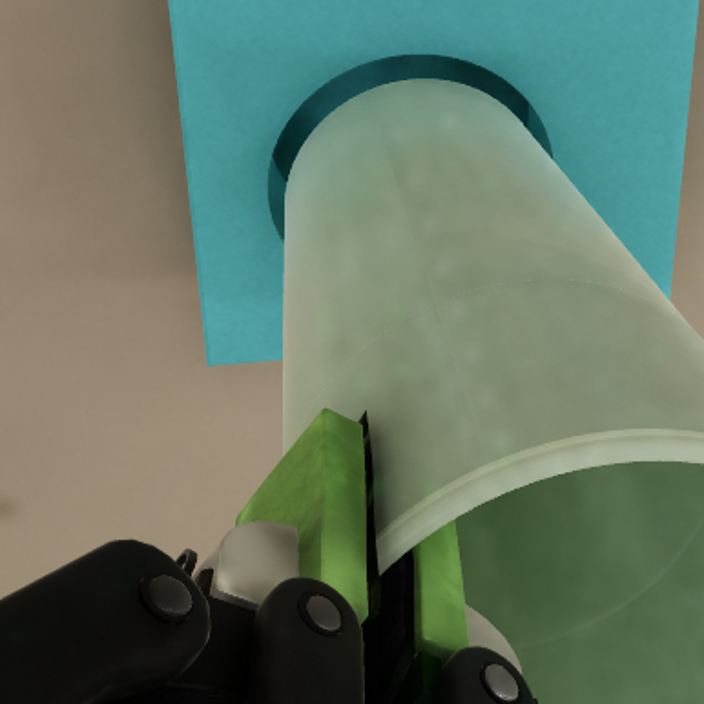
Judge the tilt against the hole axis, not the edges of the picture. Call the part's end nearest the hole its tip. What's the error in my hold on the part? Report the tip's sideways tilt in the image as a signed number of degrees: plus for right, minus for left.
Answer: -4°

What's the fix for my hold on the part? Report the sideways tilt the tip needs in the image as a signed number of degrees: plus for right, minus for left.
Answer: 4°

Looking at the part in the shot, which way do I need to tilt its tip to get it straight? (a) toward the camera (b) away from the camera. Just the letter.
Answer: a

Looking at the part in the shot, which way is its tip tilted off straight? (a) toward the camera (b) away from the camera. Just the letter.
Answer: b

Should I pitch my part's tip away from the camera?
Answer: No.
